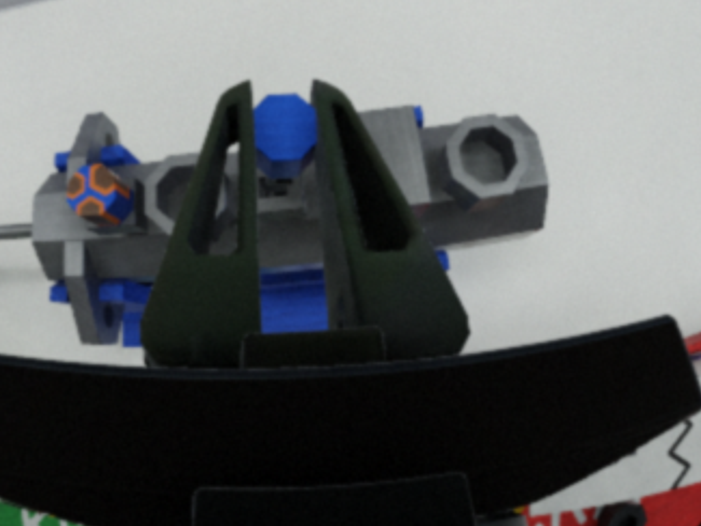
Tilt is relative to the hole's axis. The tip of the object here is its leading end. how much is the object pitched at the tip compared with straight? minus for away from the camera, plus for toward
-4.2°
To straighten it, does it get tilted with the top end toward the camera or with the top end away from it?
Top away
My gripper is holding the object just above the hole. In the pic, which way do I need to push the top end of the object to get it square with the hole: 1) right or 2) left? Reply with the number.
2
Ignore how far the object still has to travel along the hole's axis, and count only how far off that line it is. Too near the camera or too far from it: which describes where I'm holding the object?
Too far from it.
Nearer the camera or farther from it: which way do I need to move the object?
Nearer the camera.
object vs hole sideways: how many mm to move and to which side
3.0 mm, left
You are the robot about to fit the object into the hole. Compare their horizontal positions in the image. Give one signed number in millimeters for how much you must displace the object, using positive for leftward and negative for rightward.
+3.0 mm
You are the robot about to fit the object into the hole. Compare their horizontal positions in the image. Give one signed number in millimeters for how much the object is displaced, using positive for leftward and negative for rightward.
-3.0 mm
